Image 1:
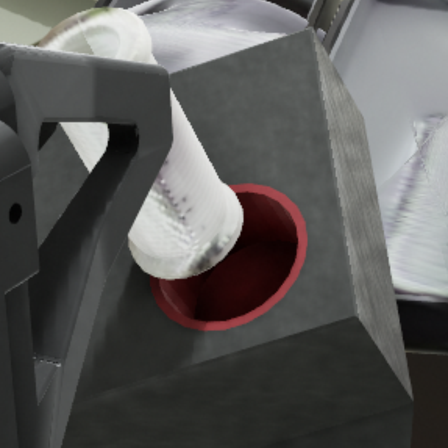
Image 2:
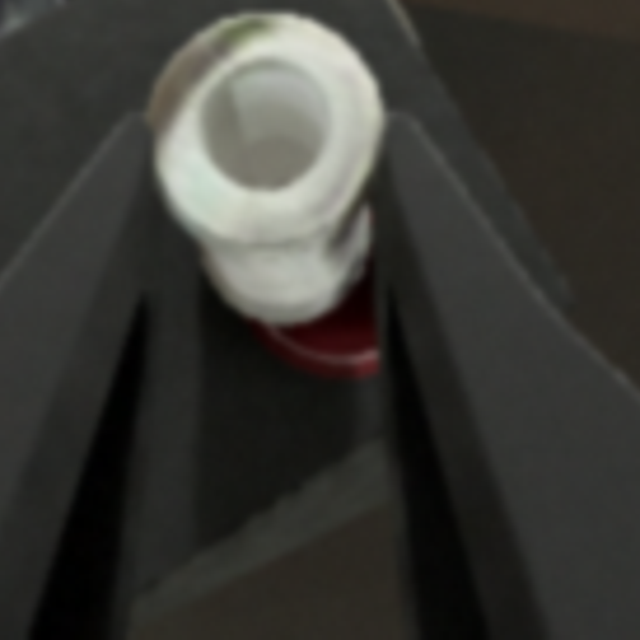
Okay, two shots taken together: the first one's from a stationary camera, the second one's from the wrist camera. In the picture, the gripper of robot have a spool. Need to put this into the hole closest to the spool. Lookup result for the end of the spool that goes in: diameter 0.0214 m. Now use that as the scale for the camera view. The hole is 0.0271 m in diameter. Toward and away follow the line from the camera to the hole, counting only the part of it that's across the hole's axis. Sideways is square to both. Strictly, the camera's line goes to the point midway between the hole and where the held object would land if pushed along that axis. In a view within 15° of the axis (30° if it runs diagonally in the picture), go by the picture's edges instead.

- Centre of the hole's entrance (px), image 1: (227, 255)
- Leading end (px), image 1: (189, 234)
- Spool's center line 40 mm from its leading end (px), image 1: (103, 90)
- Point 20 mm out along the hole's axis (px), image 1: (185, 196)
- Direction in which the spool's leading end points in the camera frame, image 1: [0.32, 0.65, 0.69]
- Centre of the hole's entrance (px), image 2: (341, 243)
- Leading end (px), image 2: (284, 231)
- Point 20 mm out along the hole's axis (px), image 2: (346, 232)
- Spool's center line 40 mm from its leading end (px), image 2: (264, 154)
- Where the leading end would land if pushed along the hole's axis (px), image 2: (284, 233)
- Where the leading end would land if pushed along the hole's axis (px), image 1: (196, 243)
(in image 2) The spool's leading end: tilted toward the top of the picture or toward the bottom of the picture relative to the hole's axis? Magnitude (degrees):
Down, 6°
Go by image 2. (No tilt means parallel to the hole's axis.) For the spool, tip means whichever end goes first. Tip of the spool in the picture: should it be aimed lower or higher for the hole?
higher
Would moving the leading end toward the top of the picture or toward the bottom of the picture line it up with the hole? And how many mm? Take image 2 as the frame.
Down, 1.3 mm
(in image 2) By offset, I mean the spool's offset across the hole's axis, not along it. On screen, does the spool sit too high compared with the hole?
Yes
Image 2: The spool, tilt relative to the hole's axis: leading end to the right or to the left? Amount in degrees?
Right, 1°
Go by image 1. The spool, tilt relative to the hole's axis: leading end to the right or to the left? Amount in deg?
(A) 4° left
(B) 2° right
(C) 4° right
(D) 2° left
A
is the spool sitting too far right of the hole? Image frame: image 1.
no
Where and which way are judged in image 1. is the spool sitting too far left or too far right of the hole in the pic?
too far left
